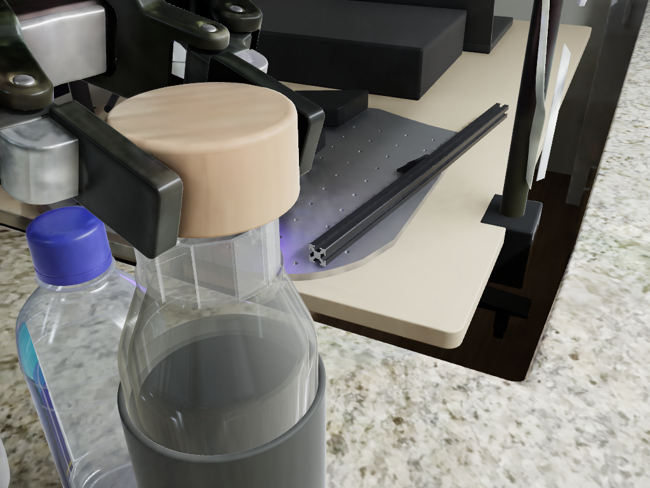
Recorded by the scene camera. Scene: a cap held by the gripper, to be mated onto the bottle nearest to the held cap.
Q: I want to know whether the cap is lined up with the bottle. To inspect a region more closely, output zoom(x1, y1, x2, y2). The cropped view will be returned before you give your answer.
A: zoom(60, 60, 370, 370)
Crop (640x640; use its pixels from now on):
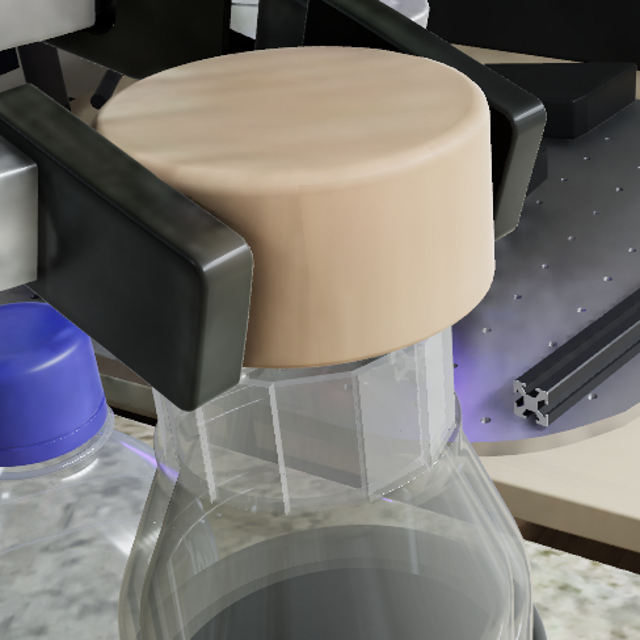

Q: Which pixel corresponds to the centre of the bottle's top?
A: x=297, y=305

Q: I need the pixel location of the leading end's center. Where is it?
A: x=311, y=277

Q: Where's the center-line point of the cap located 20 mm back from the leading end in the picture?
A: x=294, y=127

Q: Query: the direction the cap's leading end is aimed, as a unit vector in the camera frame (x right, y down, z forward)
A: [0.01, 0.85, 0.52]

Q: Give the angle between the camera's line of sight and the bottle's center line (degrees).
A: 62°

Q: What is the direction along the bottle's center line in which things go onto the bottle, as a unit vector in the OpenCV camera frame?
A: [0.00, 0.85, 0.53]

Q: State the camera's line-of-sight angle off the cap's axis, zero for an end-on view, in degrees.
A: 64°

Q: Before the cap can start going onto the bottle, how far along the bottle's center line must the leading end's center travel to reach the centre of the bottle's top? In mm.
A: 6.8 mm

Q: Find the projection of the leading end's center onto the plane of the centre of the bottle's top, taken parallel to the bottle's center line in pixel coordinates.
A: x=316, y=323

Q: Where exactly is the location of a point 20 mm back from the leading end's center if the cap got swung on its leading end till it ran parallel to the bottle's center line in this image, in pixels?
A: x=295, y=127

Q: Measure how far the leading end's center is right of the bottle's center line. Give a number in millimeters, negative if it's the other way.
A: 2.3

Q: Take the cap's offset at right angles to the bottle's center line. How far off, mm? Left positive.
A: -2.3 mm

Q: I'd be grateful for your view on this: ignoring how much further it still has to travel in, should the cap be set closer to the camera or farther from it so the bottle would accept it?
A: farther

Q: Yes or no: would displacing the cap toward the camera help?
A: No

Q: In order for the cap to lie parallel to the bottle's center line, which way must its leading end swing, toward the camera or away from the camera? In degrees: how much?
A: Away, 1°
